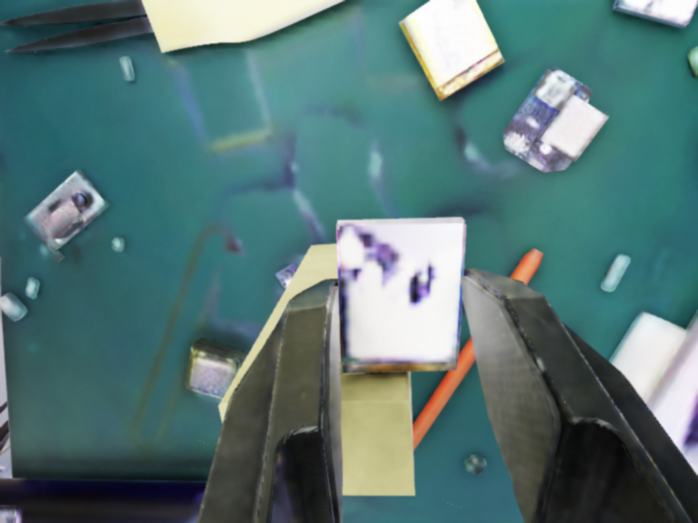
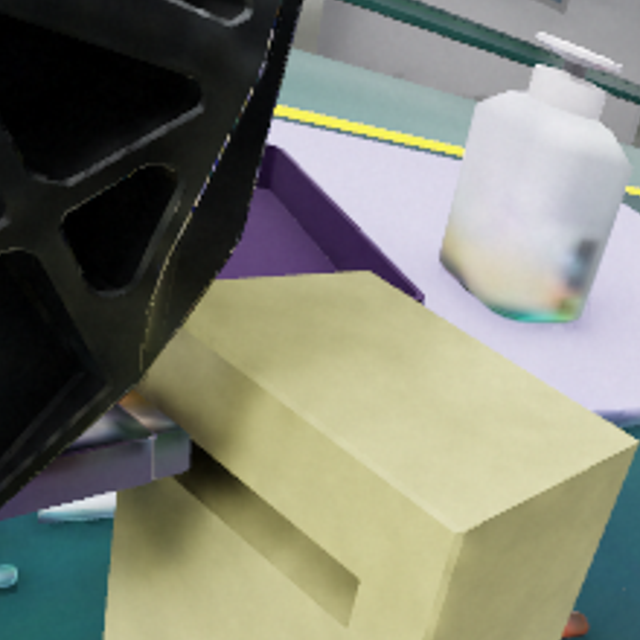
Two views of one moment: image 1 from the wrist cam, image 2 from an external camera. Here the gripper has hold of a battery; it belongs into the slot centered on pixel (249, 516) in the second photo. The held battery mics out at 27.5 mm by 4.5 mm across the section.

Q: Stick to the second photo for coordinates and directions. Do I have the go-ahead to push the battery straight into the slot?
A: No. Swing the battery's rear end 4 deg closer to the camera, pivoting on its leading end. Turn it 7 deg clockwise, as seen from its rear end. Move the battery 14.6 mm down in the image and 12.4 mm closer to the camera. Then guide it straight in.
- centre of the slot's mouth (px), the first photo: [323, 368]
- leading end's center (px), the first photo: [398, 367]
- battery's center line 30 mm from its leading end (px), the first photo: [400, 247]
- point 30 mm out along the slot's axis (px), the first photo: [309, 256]
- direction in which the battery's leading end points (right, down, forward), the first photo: [0.02, 0.95, 0.32]
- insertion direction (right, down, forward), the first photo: [0.10, 0.94, 0.33]
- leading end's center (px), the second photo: [116, 393]
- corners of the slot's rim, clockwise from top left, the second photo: [161, 413], [360, 579], [347, 630], [155, 463]
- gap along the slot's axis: 1.7 mm
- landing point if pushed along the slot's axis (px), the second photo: [135, 389]
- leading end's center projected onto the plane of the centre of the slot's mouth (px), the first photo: [398, 373]
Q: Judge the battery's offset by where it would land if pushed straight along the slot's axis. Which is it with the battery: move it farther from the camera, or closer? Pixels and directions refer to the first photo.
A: Move it farther from the camera, 5.8 mm.
